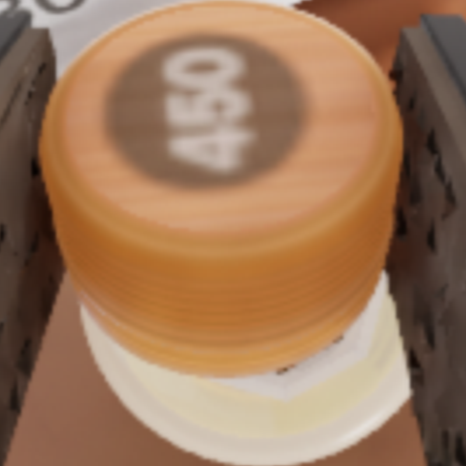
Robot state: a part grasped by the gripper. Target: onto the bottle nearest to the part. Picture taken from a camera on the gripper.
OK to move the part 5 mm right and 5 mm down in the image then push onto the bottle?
Not yet. Tilt the part's rear end 32° down in the image, pivoting on its leading end. Then make that move, and push it straight on.
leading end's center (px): (225, 235)
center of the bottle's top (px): (272, 282)
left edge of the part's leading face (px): (68, 235)
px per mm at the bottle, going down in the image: 9.0
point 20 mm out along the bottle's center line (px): (279, 283)
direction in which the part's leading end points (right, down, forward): [0.00, 0.63, 0.78]
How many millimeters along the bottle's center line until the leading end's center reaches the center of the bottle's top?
Can't tell exactly when looking along the axis: about 6 to 17 mm. A look from the side would settle it.
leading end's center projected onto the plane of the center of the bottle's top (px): (228, 240)
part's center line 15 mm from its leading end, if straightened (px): (220, 226)
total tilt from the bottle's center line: 32°
